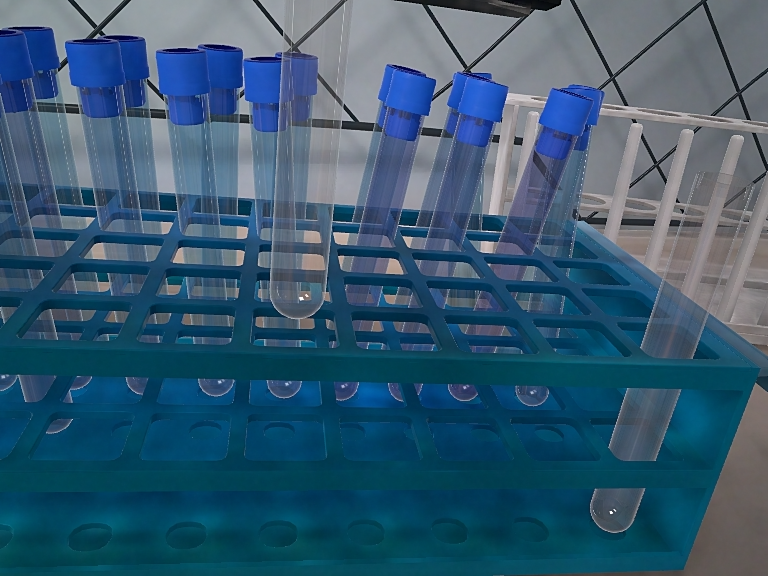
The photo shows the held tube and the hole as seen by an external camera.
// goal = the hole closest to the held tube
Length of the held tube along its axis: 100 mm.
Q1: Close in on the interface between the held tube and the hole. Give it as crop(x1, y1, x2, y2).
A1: crop(130, 60, 440, 370)
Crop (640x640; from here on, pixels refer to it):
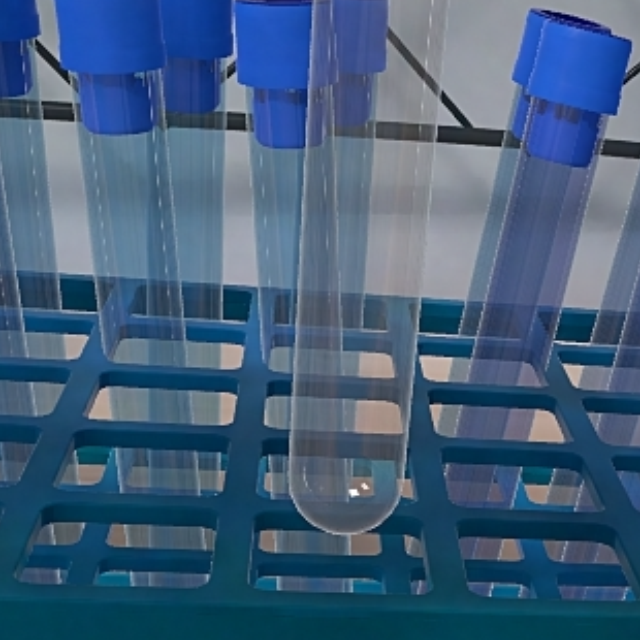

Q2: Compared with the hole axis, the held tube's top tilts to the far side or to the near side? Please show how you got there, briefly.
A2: If it were straight, the held tube would be seen about 64° from end-on
It's seen about 61° from end-on
Its top leans 64 - 61 = 3° to the near side, so its bottom points to the far side
=> Near side

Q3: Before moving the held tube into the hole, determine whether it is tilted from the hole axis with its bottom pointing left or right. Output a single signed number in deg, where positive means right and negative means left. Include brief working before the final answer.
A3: Bottom at [342, 527]
50 mm back along its center line: [379, 33]
If it were straight, that would be at [373, 28]
The difference has a component of 5.6 px right
At about 11.33 px/mm, that's 5.6 / 11.33 = 0.5 mm
Its top leans asin(0.5 / 50) = 1° that way, so its bottom points left
=> -1

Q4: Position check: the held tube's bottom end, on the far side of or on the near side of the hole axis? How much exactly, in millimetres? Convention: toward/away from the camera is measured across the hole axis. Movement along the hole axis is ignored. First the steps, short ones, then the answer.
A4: Bottom at [342, 527], hole at [340, 550]
Gap along the axis ≈ 4.1 mm
Pushed straight in, it lands at [340, 563]
Its miss has a component of 12.4 px to the near side
Scale that way ≈ 4.29 px/mm
Offset = 12.4 / 4.29 = 2.9 mm
=> Near side, 2.9 mm
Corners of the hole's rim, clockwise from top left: [254, 510], [421, 517], [433, 594], [246, 588]
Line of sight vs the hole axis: 63°
